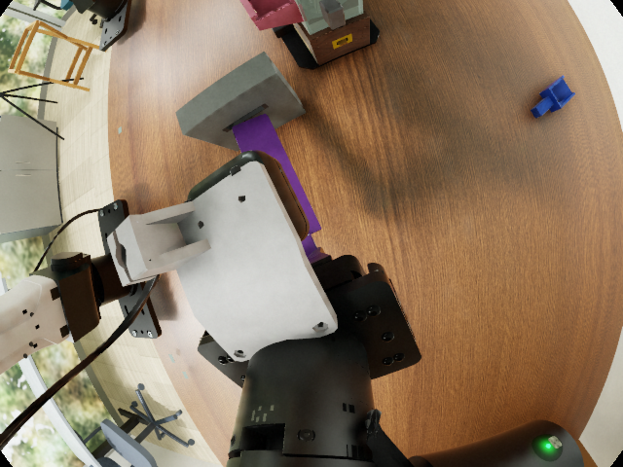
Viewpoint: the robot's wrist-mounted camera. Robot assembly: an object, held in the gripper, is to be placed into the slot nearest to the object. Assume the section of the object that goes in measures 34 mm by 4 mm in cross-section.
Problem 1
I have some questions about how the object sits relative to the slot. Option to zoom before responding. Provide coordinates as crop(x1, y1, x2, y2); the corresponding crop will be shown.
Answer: crop(180, 70, 280, 170)
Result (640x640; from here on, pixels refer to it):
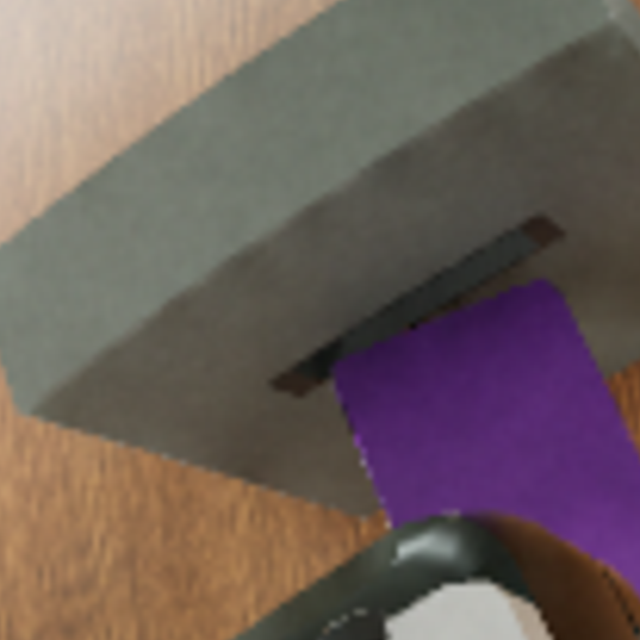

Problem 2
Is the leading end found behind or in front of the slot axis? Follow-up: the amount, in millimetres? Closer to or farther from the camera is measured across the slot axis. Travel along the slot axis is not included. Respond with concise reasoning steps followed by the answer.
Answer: Leading end at [438, 320], slot at [414, 307]
Gap along the axis ≈ 3.5 mm
Pushed straight in, it lands at [429, 300]
Its miss has a component of 0.3 px away from the viewer
Scale that way ≈ 3.08 px/mm
Offset = 0.3 / 3.08 = 0.1 mm
Final answer: 0.1 mm behind

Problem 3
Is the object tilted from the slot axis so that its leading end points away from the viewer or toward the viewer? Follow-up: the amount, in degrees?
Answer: 7° away

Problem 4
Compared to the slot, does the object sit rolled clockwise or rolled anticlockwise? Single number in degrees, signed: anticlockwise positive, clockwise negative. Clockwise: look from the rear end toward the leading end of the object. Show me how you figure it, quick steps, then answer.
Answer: Across its leading end, its midline runs from [331, 365] to [546, 277]
Matched to the slot, that would run from [345, 381] to [536, 259]
So it's rolled about 20° clockwise
Final answer: -20
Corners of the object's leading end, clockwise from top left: [329, 361], [545, 273], [547, 282], [332, 369]
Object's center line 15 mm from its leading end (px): [475, 402]
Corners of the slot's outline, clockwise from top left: [291, 370], [518, 228], [540, 246], [318, 383]
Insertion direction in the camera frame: [-0.42, -0.91, -0.04]
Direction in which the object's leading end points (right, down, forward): [-0.42, -0.90, 0.08]
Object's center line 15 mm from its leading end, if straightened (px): [477, 407]
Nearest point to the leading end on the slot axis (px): [422, 327]
